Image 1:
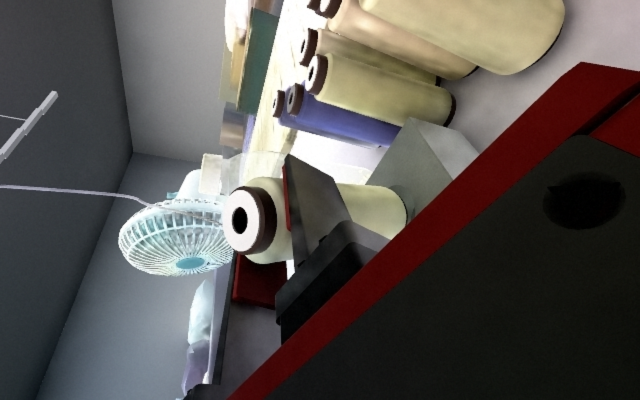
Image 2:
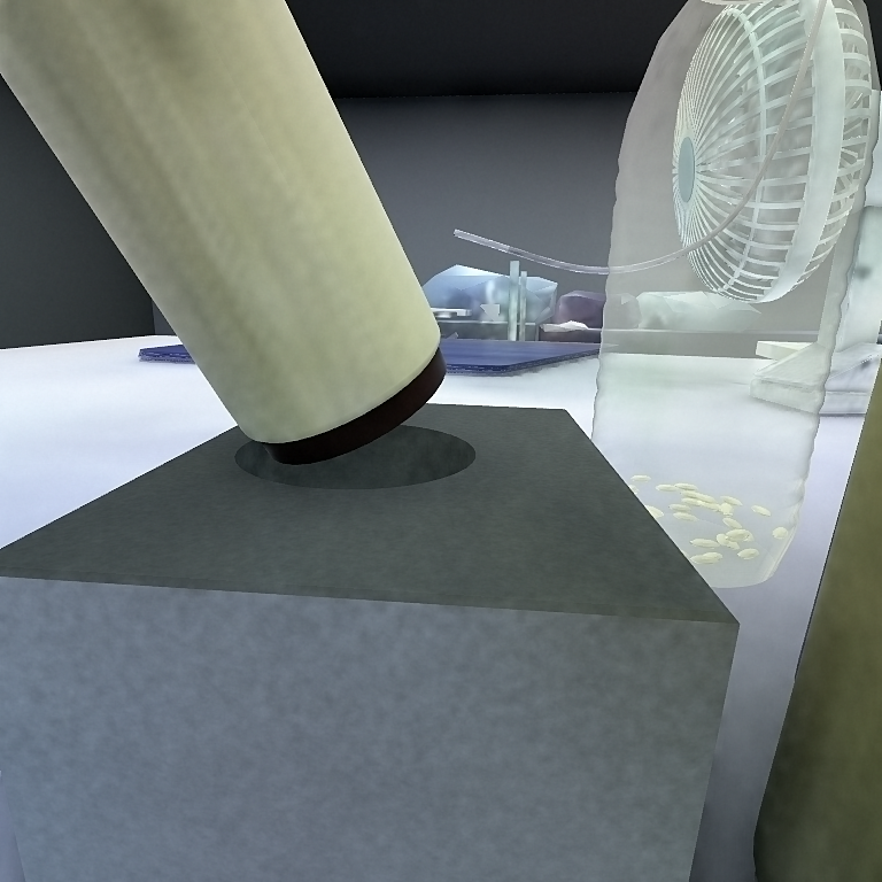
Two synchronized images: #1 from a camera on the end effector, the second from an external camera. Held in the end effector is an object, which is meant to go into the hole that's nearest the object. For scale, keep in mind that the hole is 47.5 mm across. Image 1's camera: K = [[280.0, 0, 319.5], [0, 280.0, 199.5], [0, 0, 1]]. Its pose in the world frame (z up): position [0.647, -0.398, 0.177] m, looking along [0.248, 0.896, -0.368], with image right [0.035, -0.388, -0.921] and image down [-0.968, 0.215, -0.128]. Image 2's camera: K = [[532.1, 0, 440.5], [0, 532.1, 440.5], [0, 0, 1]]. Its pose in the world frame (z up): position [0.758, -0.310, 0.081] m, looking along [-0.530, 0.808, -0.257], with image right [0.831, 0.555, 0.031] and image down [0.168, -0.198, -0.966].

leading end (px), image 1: (381, 216)
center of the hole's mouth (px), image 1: (392, 216)
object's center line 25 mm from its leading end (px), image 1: (363, 216)
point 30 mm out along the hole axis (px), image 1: (357, 212)
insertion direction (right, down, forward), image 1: [0.92, 0.13, 0.37]
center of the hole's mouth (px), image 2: (359, 449)
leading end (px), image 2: (356, 401)
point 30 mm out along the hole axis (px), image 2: (358, 297)
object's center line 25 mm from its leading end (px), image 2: (290, 285)
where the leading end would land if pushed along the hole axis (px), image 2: (356, 449)
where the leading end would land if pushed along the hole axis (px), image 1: (393, 217)

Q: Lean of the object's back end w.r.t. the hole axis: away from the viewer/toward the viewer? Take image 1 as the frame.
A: toward

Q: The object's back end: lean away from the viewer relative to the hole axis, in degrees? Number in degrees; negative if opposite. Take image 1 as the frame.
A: -29

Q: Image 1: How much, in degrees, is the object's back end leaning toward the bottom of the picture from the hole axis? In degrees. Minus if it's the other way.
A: 4

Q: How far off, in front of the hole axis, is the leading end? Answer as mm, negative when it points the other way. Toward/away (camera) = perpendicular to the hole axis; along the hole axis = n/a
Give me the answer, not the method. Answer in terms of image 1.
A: 0.4

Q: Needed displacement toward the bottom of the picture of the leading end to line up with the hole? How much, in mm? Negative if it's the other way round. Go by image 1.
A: -0.4
